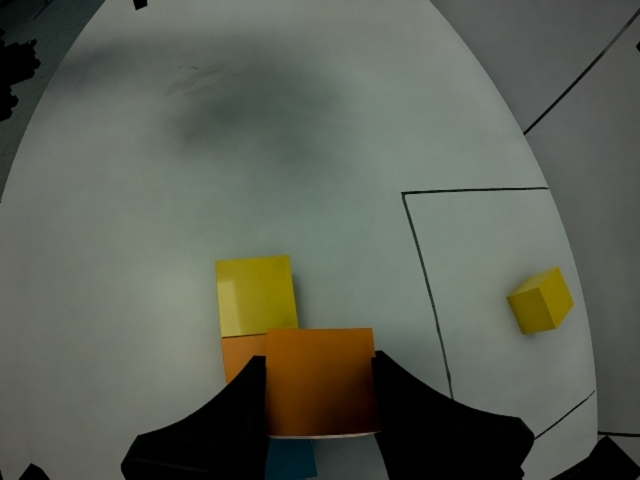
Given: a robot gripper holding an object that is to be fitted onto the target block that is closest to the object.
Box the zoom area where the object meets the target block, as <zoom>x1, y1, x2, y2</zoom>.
<zoom>180, 220, 440, 480</zoom>
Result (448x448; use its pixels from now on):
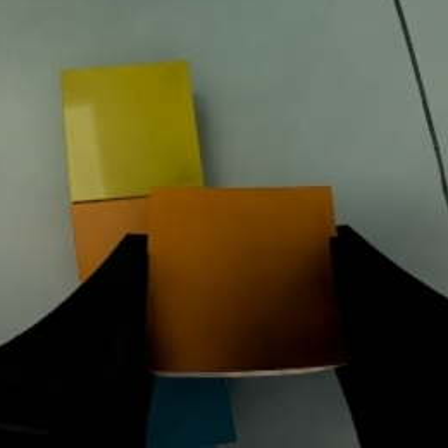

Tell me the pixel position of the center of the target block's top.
(147, 265)

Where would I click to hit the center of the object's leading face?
(234, 306)

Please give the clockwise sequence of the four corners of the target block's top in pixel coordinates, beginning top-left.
(69, 203), (206, 189), (226, 321), (88, 339)

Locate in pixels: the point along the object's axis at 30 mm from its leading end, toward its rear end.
(241, 285)

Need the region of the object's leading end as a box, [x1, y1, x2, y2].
[160, 237, 311, 376]

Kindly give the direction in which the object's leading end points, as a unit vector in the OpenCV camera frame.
[-0.07, 0.64, 0.77]

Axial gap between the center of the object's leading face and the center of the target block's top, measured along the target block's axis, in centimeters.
Can't tell exactly when looking along the axis: roughly 0.00 to 1.20 cm. A look from the side would settle it.

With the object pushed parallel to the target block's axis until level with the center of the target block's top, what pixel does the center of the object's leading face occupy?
(228, 301)

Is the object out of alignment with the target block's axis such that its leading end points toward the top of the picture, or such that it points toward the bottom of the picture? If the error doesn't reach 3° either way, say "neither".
down

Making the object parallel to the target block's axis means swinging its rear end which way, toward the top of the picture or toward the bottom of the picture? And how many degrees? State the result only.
down, 18.8°

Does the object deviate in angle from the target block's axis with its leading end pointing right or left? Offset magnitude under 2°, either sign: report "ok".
right

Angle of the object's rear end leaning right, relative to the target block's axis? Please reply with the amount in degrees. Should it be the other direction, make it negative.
-6.5

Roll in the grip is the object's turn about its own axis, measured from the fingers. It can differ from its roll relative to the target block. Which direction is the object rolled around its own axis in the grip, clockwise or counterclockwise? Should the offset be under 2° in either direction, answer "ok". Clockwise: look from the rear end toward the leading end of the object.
ok

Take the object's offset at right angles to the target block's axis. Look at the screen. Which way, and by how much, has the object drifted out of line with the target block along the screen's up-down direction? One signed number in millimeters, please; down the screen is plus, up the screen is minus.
+10.5 mm

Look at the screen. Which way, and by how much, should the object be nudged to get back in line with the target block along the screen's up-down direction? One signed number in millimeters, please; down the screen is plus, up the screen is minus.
-10.5 mm

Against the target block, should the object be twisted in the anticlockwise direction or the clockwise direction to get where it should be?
anticlockwise

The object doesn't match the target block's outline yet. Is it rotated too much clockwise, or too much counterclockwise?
It's rotated too much clockwise.
